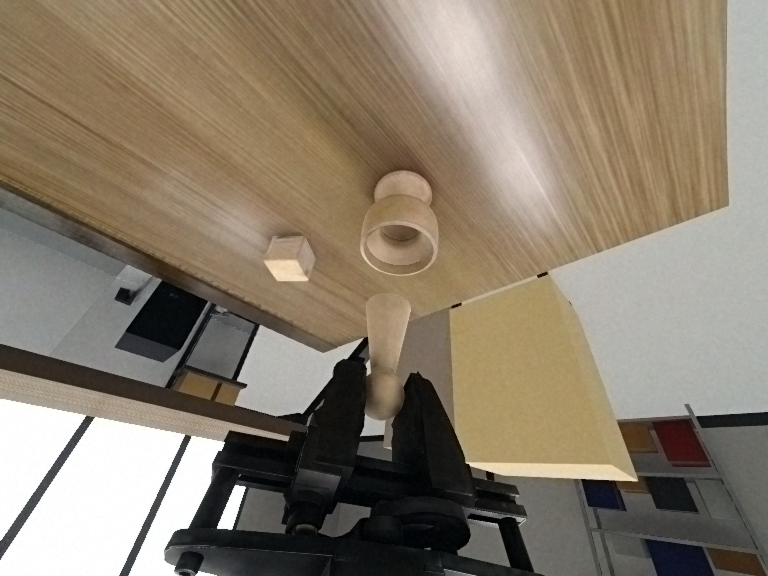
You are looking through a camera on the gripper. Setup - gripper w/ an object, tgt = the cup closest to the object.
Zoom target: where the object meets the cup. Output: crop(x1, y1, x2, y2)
crop(270, 110, 560, 400)
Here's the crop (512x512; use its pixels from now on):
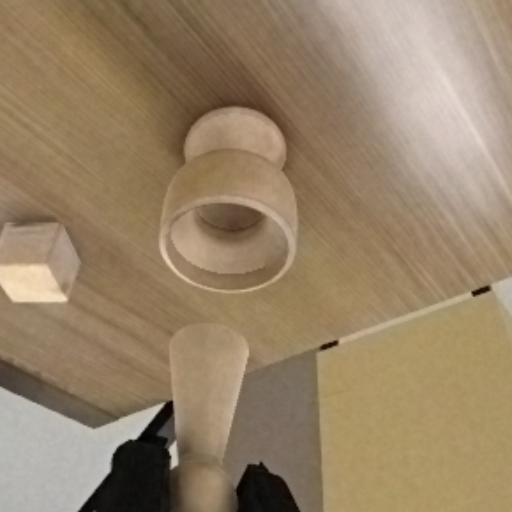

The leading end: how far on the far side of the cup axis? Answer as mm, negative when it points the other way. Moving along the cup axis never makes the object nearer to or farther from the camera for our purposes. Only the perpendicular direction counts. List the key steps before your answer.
Leading end at (208, 349), cup at (226, 250)
Gap along the axis ≈ 36.6 mm
Pushed straight in, it lands at (218, 263)
Its miss has a component of 13.9 px farther from the camera
Scale that way ≈ 1.96 px/mm
Offset = 13.9 / 1.96 = 7.1 mm
=> +7.1

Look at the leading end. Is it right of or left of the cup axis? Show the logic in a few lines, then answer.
Leading end at (208, 349), cup at (226, 250)
Gap along the axis ≈ 36.6 mm
Pushed straight in, it lands at (218, 263)
Its miss has a component of 7.1 px left
Scale that way ≈ 2.84 px/mm
Offset = 7.1 / 2.84 = 2.5 mm
=> left

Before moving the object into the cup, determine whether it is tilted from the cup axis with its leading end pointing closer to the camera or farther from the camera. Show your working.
If it were straight, the object would be seen about 57° from end-on
It's seen about 49° from end-on
Its rear end leans 57 - 49 = 8° closer to the camera, so its leading end points farther from the camera
=> farther

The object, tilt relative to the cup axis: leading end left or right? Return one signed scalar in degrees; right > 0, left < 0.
-1

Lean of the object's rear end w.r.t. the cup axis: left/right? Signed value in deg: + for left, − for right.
-1
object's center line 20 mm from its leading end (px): (204, 402)
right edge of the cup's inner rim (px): (288, 256)
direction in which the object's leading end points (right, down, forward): [0.07, -0.71, 0.70]
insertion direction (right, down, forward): [0.10, -0.80, 0.59]
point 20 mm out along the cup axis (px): (222, 294)
